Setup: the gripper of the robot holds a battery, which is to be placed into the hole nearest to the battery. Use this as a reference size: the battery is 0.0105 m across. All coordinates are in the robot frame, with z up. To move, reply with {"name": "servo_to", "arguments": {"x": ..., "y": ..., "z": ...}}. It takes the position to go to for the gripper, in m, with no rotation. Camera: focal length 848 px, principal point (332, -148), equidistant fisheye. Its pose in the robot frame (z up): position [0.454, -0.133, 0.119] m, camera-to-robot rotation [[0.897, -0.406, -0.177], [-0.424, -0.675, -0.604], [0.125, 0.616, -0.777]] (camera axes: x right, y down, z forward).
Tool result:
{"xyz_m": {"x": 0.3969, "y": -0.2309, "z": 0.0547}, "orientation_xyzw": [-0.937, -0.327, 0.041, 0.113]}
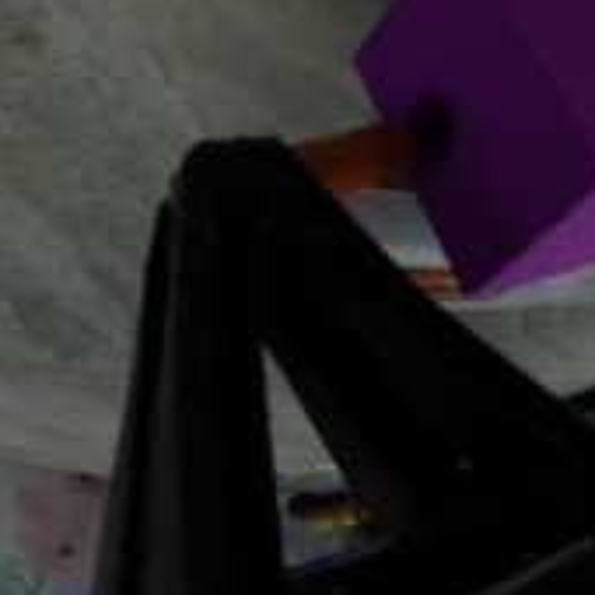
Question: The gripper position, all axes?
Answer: {"x": 0.3969, "y": -0.2309, "z": 0.0547}
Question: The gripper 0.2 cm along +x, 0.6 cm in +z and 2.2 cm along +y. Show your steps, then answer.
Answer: Now at {"x": 0.3969, "y": -0.2309, "z": 0.0547}
Move by {"x": 0.0020, "y": 0.0220, "z": 0.0060}
x: 0.3969 + 0.0020 = 0.3989
y: -0.2309 + 0.0220 = -0.2089
z: 0.0547 + 0.0060 = 0.0607
Answer: {"name": "servo_to", "arguments": {"x": 0.3989, "y": -0.2089, "z": 0.0607}}
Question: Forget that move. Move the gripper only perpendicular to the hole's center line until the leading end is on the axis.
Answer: {"name": "servo_to", "arguments": {"x": 0.4027, "y": -0.2268, "z": 0.0558}}
